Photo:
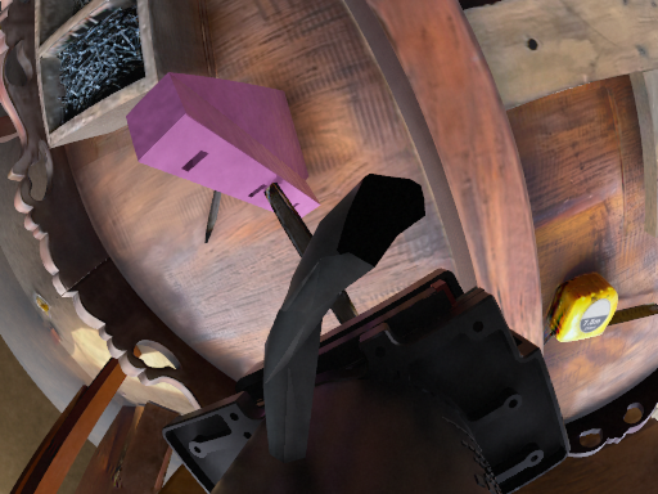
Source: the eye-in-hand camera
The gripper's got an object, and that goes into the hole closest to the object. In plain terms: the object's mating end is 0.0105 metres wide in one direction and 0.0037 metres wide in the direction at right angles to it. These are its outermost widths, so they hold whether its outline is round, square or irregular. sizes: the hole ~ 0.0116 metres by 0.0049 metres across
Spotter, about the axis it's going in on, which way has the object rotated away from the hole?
Counterclockwise

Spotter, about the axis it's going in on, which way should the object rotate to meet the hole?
Clockwise

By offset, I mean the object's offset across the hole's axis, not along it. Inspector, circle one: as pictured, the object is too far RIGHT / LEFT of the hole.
Right

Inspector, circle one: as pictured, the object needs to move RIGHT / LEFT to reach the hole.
Left

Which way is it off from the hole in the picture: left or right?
Right

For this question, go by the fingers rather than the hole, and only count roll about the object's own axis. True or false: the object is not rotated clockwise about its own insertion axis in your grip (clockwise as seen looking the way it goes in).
True

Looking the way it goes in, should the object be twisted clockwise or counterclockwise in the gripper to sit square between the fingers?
It should be twisted clockwise in the gripper.
